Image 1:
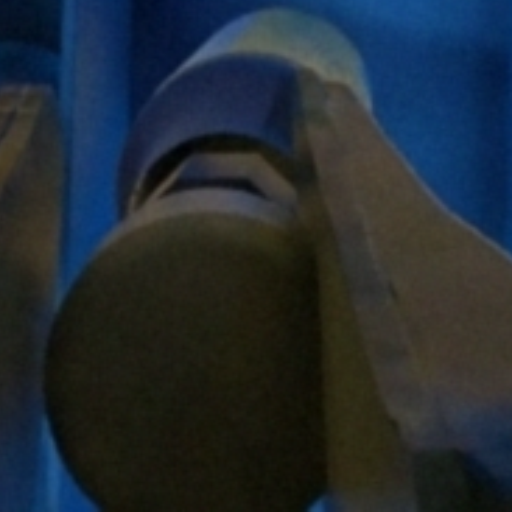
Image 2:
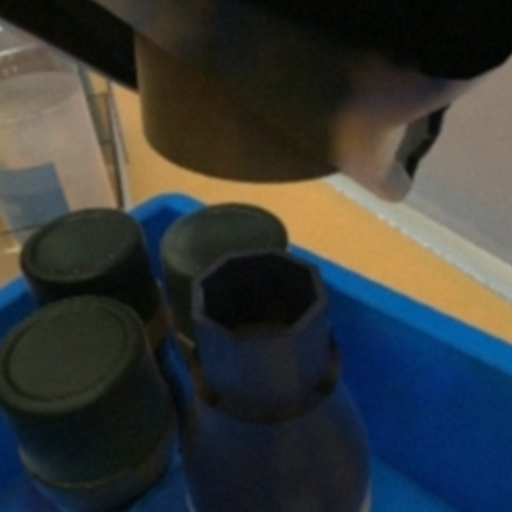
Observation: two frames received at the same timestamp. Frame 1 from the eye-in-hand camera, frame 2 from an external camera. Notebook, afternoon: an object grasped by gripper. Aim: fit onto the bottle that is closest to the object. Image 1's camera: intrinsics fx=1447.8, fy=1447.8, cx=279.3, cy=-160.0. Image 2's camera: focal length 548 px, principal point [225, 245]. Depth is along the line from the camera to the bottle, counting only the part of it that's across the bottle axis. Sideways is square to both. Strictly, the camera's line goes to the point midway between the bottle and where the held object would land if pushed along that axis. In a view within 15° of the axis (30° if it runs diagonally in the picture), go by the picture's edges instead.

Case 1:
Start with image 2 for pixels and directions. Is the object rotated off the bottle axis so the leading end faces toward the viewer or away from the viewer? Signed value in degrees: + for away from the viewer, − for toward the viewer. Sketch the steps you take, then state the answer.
If it were straight, the object would be seen about 64° from end-on
It's seen about 65° from end-on
Its back end leans 65 - 64 = 1° away from the viewer, so its leading end points toward the viewer
Answer: -1
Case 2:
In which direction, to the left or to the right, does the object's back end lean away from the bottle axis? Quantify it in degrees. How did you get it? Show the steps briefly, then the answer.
Leading end at [259, 126]
10 mm back along its center line: [263, 38]
If it were straight, that would be at [252, 39]
The difference has a component of 11.7 px to the right
At about 9.5 px/mm, that's 11.7 / 9.5 = 1.2 mm
Its back end leans asin(1.2 / 10) = 7° that way, so its leading end points to the left
Answer: Right, 7 deg
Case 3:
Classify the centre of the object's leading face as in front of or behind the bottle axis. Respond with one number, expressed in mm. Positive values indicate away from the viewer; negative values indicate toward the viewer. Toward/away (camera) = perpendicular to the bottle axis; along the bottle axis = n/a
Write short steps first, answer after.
Image 2: leading end at [259, 126], bottle at [257, 290]
Image 1: leading end at [210, 333], bottle at [212, 265]
Let g be the gap along the axis, d the offset away from image 2's camera, and s the offset to the right in image 2
s ≈ 2.3 mm
In image 2 it looks 19.0 mm out along the axis: 0.74 g + 0.68 d - 0.01 s = 19.0
In image 1 it looks 2.2 mm across the axis (right is positive): -0.91 d + 0.42 s = 2.2
Solving: g = 27.0 mm, d = -1.4 mm
Answer: -1.4
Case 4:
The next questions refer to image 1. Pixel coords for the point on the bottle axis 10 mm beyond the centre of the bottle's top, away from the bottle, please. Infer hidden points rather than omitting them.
[203, 289]
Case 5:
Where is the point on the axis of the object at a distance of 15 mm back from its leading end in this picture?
[206, 370]
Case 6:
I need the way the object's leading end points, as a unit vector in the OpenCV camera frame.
[-0.03, 0.13, 0.99]
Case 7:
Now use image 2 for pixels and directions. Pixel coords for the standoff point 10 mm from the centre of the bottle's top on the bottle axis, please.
[251, 237]
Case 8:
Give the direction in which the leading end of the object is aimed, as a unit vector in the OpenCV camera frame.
[-0.01, 0.80, 0.60]
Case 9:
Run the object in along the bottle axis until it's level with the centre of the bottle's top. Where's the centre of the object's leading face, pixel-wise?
[273, 295]
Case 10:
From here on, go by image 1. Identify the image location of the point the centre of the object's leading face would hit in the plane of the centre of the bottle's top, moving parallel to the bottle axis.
[235, 261]
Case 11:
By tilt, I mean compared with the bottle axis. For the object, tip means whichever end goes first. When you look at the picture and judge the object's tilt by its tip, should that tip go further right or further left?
The tip should go further right.
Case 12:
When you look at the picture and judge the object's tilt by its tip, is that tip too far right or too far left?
The tip is too far left.
